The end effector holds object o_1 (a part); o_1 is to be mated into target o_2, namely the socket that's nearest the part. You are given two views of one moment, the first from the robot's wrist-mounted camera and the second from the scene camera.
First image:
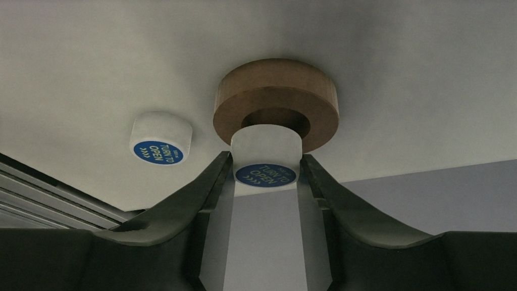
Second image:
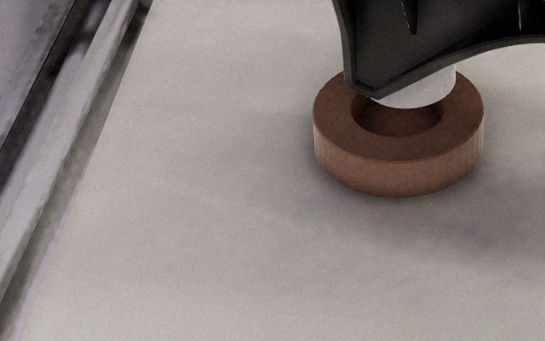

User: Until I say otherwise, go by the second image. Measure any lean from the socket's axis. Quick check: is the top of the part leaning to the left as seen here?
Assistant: Yes.
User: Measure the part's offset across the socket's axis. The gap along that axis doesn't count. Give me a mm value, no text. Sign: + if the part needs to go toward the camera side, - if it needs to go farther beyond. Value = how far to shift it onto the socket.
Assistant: 2
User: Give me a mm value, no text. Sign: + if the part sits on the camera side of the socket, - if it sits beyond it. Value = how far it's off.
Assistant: -2
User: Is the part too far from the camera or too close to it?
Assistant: Too far from the camera, by 2 mm.
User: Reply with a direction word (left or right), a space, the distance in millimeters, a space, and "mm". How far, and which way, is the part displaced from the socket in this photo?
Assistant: right 4 mm
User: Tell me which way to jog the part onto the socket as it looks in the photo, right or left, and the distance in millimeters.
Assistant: Left, 4 millimeters
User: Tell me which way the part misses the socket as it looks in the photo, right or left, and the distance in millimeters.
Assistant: Right, 4 millimeters
